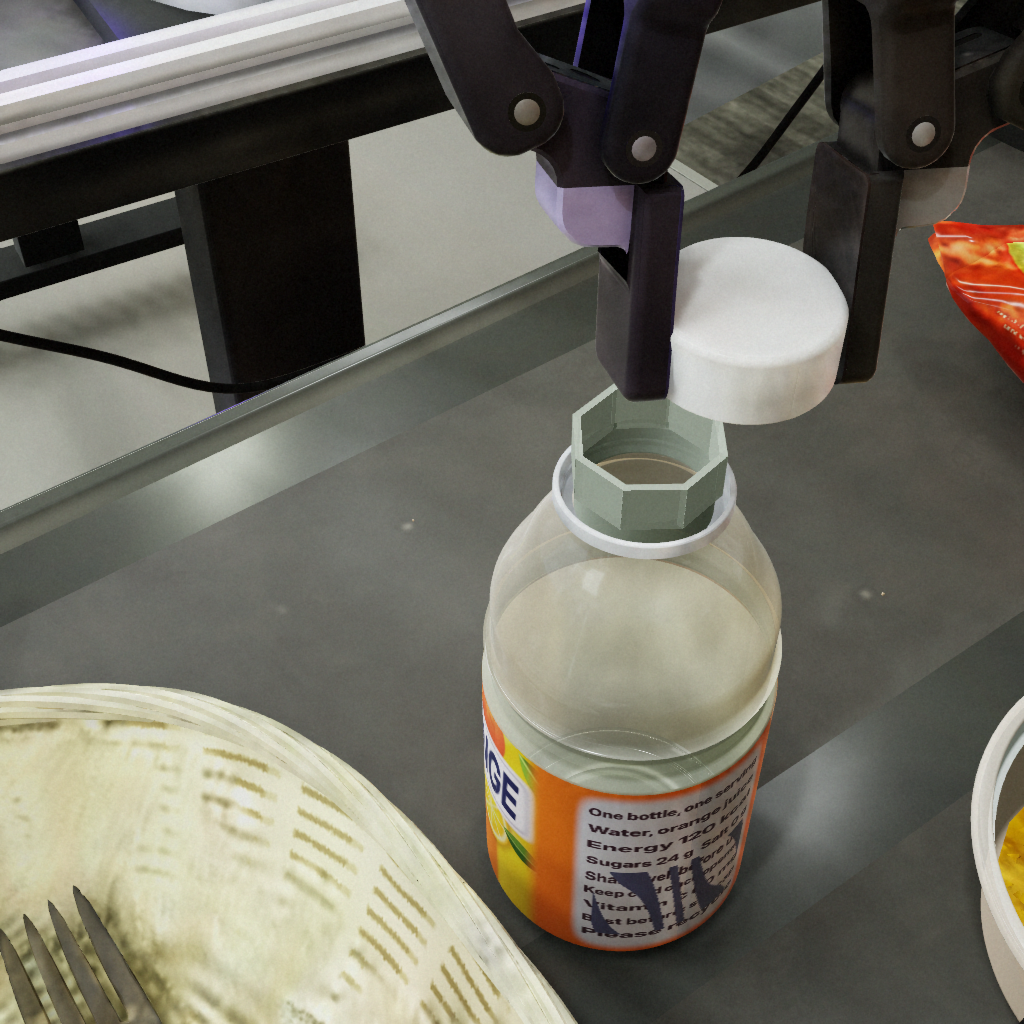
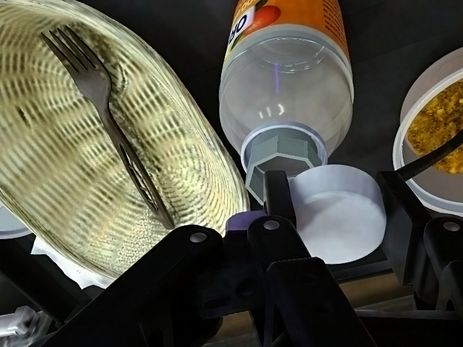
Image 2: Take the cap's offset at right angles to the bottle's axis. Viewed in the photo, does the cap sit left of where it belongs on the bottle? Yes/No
No
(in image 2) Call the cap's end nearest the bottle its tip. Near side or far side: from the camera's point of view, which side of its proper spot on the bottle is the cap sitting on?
Near side
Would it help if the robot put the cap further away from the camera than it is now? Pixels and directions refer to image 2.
Yes
